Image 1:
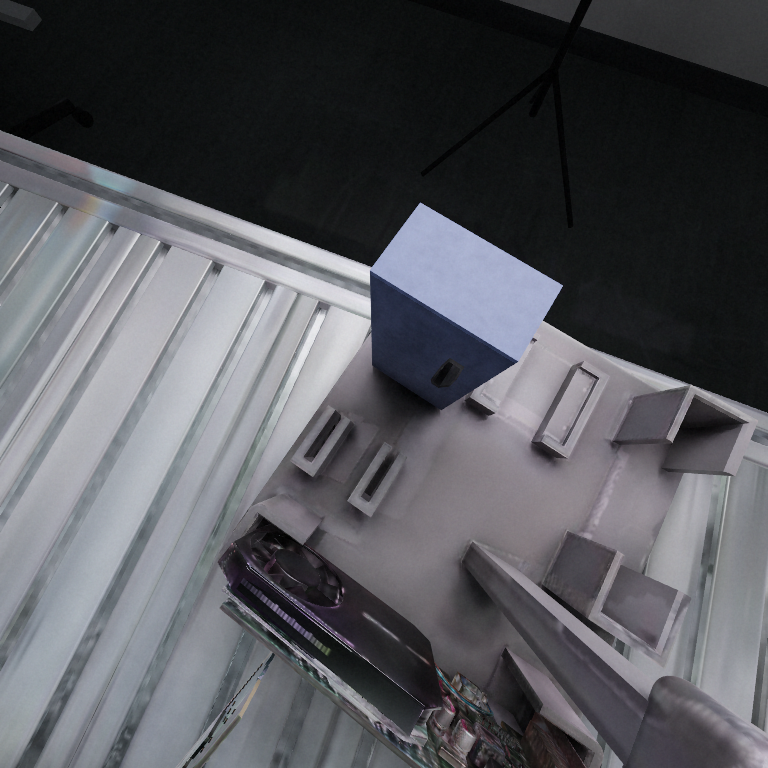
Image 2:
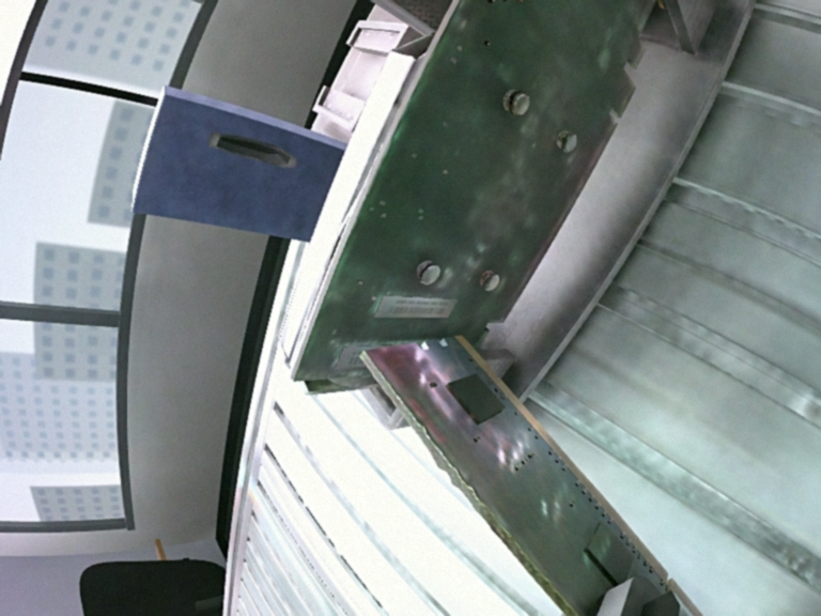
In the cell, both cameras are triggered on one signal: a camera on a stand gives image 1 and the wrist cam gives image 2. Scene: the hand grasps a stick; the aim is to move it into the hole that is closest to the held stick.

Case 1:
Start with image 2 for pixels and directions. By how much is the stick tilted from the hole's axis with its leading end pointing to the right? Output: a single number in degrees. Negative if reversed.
-4
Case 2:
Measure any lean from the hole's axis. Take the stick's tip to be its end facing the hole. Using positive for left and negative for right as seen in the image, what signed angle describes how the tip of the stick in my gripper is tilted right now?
4°
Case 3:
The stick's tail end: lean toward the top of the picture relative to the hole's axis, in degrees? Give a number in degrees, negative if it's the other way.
-10
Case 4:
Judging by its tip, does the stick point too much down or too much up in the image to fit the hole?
up
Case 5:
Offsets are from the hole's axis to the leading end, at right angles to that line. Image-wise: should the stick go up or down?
Down
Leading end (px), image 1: [262, 675]
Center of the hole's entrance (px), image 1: [445, 376]
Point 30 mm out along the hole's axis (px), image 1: [408, 434]
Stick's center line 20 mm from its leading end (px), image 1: [225, 720]
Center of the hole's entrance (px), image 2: [255, 149]
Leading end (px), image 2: [418, 343]
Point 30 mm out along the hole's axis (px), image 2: [273, 171]
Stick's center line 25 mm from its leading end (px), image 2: [503, 445]
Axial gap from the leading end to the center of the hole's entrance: 130 mm
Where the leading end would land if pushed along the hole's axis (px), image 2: [253, 145]
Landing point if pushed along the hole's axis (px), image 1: [449, 377]
